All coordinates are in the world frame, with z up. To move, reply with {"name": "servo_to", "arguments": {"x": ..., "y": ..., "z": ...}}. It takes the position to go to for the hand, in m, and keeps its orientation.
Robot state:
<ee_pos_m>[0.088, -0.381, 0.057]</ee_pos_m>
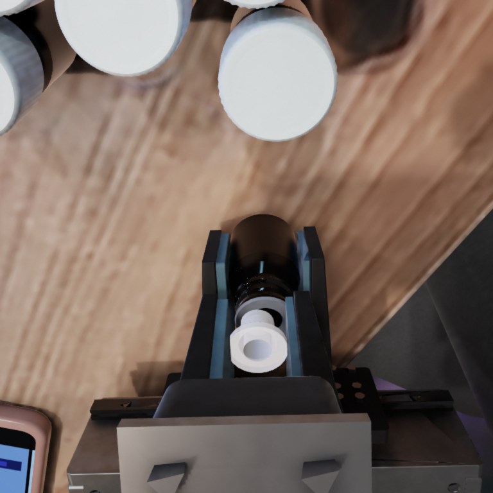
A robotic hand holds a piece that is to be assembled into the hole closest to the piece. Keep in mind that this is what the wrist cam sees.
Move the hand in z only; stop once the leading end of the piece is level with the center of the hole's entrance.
{"name": "servo_to", "arguments": {"x": 0.088, "y": -0.381, "z": 0.052}}
